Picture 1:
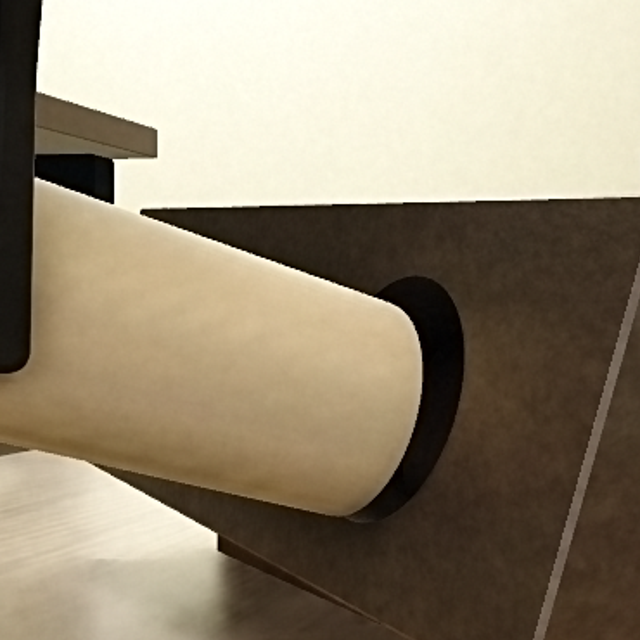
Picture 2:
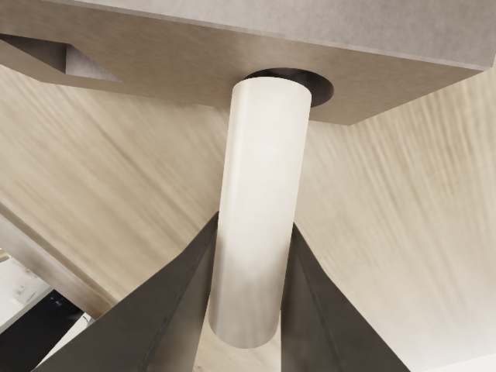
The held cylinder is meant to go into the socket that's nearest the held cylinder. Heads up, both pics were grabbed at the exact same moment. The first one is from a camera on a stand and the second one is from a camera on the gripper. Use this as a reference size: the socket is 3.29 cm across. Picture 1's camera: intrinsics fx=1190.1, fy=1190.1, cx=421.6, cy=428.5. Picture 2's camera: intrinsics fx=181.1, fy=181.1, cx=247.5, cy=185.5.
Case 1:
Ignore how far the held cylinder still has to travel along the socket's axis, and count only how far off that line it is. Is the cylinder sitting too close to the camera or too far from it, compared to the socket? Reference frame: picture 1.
Too far
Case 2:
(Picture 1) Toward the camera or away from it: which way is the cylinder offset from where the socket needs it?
Away
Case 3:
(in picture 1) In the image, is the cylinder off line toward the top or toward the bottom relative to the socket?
Toward the bottom
